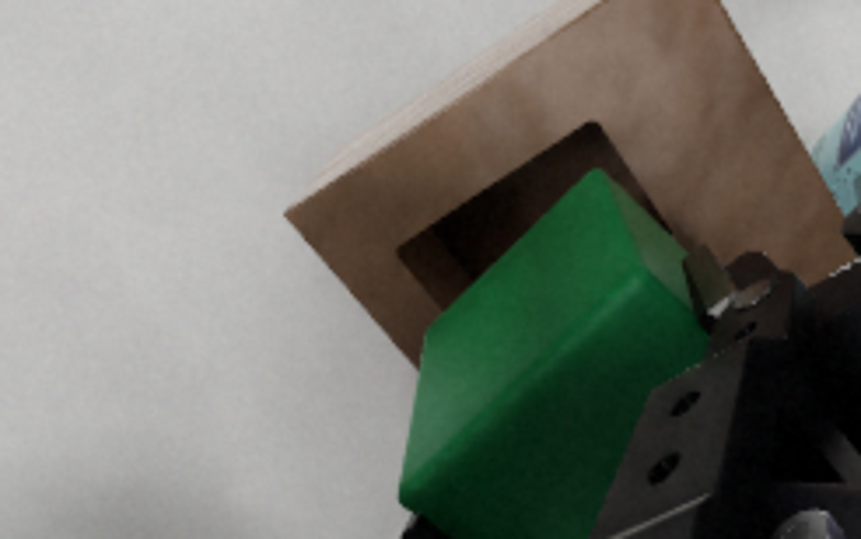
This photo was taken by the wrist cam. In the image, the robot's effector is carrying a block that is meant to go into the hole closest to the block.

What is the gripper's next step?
Roll the block 11° clockwise, as seen from its back end. Shift the block 5 mm left and 8 mm towards the camera. Then push it straight in.

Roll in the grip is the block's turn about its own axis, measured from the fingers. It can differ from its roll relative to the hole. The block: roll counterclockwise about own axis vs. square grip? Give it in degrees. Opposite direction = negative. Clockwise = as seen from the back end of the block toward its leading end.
+7

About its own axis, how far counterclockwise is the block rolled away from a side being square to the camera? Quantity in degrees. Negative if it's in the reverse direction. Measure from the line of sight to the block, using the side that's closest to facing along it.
+31

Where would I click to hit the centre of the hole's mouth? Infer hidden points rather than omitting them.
(560, 275)

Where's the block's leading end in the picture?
(592, 321)

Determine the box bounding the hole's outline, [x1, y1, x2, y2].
[392, 116, 716, 417]

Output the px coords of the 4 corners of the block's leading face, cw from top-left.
(422, 329), (595, 162), (752, 314), (589, 462)

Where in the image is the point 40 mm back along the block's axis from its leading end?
(623, 443)

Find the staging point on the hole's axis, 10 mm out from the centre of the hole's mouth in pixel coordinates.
(563, 296)

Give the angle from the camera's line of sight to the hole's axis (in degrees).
25°

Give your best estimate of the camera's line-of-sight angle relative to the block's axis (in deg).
30°

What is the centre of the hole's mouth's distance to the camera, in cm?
16.5 cm

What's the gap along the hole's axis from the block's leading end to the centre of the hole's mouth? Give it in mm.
7 mm

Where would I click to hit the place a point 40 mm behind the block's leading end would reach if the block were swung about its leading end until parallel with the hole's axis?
(618, 442)

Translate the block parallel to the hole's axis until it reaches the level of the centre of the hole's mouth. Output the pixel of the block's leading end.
(589, 305)

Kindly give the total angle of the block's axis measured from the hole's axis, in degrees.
1°
